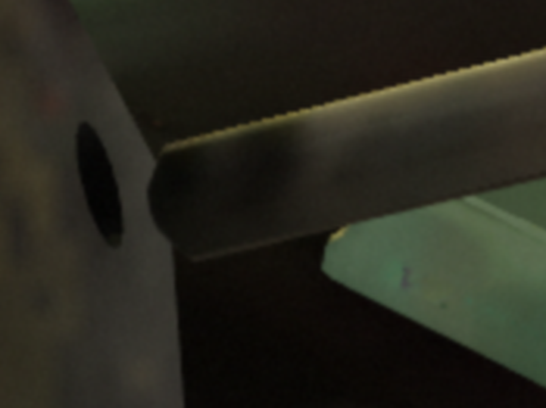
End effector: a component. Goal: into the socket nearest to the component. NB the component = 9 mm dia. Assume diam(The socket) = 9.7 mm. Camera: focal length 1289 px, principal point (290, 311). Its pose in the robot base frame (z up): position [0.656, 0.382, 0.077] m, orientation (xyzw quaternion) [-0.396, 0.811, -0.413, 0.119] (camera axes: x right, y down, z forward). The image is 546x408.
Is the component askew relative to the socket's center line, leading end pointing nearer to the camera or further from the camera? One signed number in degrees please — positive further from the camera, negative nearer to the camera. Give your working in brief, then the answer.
If it were straight, the component would be seen about 77° from end-on
It's seen about 77° from end-on
Its tail end leans 77 - 77 = 0°
=> 0
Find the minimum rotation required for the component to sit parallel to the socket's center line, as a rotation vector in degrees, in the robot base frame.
[0, 0, 0]
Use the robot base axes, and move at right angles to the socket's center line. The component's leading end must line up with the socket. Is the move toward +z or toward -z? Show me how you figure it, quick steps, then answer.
Move toward the bottom of the picture ≈ -2.8 mm, along [-0.62, 0.09, -0.78]
Move further from the camera ≈ -2.5 mm, along [0.52, -0.70, -0.49]
z: -2.8 × -0.78 + -2.5 × -0.49 = 3.4 mm
=> +z
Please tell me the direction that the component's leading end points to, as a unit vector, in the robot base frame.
[0.59, 0.70, -0.39]
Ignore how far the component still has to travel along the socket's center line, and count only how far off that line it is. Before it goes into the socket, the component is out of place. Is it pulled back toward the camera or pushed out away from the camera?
Pushed out
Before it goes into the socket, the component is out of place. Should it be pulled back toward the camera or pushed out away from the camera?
Pulled back
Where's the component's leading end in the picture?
(155, 209)
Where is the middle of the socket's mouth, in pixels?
(100, 185)
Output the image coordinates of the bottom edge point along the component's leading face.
(168, 259)
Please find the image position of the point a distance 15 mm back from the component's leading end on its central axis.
(345, 162)
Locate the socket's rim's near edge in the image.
(82, 188)
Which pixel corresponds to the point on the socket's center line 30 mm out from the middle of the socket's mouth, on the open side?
(496, 86)
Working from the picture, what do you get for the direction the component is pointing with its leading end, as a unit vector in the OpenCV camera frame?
[-0.96, 0.22, 0.15]
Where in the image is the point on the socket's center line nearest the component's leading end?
(139, 175)
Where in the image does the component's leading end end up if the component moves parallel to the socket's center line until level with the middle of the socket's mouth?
(118, 218)
